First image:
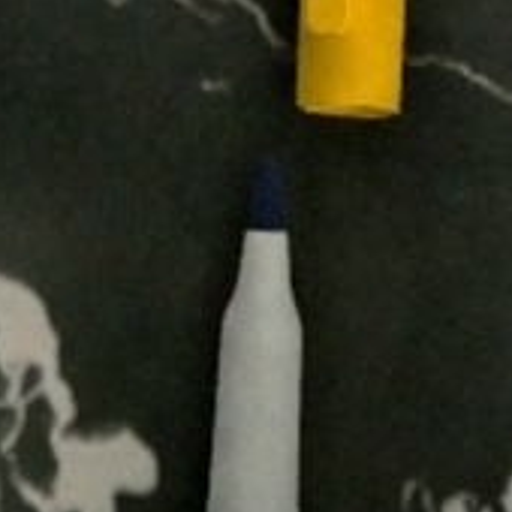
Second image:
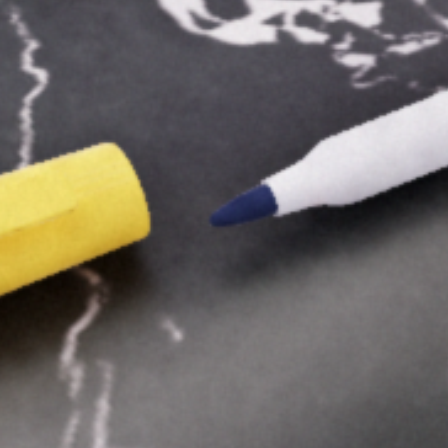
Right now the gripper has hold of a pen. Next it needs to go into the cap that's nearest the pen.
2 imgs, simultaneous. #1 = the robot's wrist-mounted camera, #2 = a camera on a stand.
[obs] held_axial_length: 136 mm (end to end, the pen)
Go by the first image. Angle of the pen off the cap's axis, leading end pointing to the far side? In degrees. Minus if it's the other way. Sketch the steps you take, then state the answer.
If it were straight, the pen would be seen about 88° from end-on
It's seen about 88° from end-on
Its tail end leans 88 - 88 = 0°
Final answer: 0
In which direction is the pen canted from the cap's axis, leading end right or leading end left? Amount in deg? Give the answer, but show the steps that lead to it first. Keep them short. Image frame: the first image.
Leading end at (270, 159)
30 mm back along its center line: (254, 465)
If it were straight, that would be at (250, 466)
The difference has a component of 4.5 px right
At about 10.11 px/mm, that's 4.5 / 10.11 = 0.4 mm
Its tail end leans asin(0.4 / 30) = 1° that way, so its leading end points left
Final answer: left, 1 degree
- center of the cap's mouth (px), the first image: (347, 110)
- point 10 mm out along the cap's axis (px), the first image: (342, 205)
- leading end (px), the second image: (210, 222)
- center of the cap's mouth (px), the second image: (126, 190)
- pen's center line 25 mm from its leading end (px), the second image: (393, 149)
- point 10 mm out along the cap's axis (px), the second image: (208, 161)
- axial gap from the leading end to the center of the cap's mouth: 5.7 mm
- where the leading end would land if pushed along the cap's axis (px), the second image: (161, 241)
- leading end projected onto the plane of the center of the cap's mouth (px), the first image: (273, 105)
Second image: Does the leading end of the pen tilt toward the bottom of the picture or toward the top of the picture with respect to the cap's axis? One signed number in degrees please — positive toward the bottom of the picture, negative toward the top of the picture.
0
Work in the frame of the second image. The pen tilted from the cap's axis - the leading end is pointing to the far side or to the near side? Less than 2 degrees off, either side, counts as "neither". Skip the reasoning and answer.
neither
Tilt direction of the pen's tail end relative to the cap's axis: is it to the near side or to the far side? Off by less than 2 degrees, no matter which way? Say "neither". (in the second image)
neither
